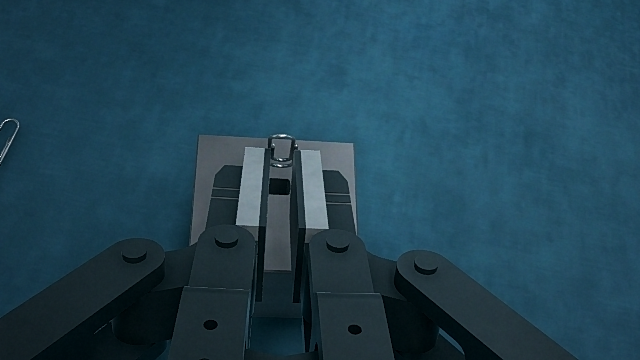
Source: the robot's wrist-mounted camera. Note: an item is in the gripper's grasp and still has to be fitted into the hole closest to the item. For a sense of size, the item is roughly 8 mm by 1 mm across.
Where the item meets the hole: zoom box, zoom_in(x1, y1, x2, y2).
zoom_in(170, 70, 360, 260)
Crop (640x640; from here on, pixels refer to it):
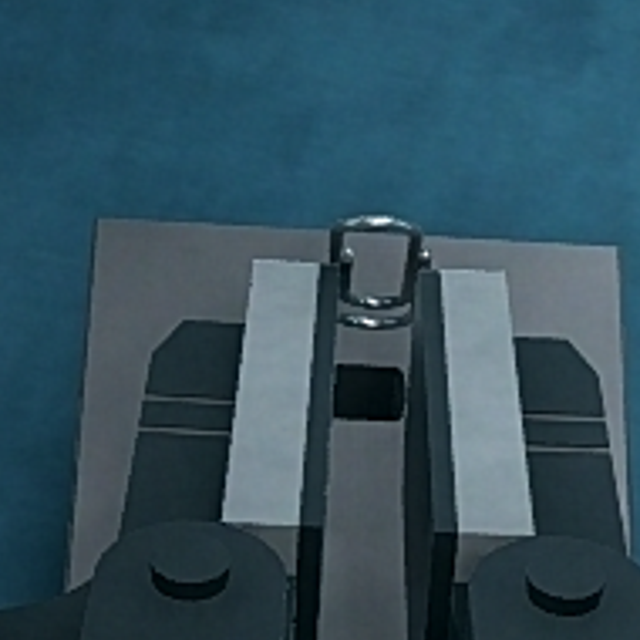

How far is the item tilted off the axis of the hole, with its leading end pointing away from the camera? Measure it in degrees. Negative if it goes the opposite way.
15

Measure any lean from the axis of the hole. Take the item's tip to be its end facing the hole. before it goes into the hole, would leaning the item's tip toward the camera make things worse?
no

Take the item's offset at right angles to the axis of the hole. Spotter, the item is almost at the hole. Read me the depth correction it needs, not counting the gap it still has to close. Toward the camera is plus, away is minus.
-5.2 mm

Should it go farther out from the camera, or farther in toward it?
Farther out from the camera, 5.2 mm.

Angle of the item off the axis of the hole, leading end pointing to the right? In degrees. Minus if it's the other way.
1

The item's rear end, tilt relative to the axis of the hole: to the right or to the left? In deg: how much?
Left, 1 degree

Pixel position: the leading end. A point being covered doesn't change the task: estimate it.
(371, 325)

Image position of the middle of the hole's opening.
(337, 391)

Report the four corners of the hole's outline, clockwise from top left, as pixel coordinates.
(269, 360), (406, 367), (405, 422), (267, 415)

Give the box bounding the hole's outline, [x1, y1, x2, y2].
[267, 360, 406, 422]

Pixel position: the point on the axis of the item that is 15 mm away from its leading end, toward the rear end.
(376, 273)

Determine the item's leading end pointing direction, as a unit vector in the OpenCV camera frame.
[-0.08, 0.25, 0.96]

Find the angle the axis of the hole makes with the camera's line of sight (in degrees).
29 degrees

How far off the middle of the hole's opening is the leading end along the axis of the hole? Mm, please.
21.8 mm

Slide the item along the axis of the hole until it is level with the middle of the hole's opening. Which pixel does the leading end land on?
(352, 443)

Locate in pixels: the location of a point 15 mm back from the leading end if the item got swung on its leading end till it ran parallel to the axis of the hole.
(386, 231)
